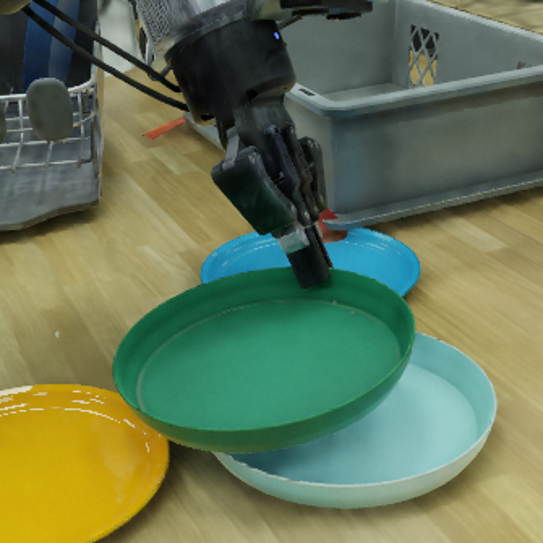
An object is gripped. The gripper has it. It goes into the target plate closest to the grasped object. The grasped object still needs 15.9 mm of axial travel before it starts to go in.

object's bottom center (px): [267, 369]
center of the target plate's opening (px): [343, 393]
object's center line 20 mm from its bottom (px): [262, 342]
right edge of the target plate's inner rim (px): [491, 388]
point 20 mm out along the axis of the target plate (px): [342, 365]
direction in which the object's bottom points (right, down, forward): [0.16, 0.85, 0.51]
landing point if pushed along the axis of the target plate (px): [268, 391]

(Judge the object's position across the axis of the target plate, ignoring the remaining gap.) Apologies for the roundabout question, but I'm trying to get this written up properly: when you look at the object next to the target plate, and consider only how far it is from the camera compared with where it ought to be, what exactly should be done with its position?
Move it closer to the camera

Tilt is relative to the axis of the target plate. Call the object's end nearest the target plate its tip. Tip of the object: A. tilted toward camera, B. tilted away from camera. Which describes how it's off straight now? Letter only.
B

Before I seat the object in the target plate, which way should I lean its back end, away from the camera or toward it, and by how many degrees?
Away from the camera, by 2 degrees.

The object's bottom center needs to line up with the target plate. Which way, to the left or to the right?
right

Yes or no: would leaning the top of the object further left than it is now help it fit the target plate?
no

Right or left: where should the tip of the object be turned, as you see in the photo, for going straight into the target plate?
left
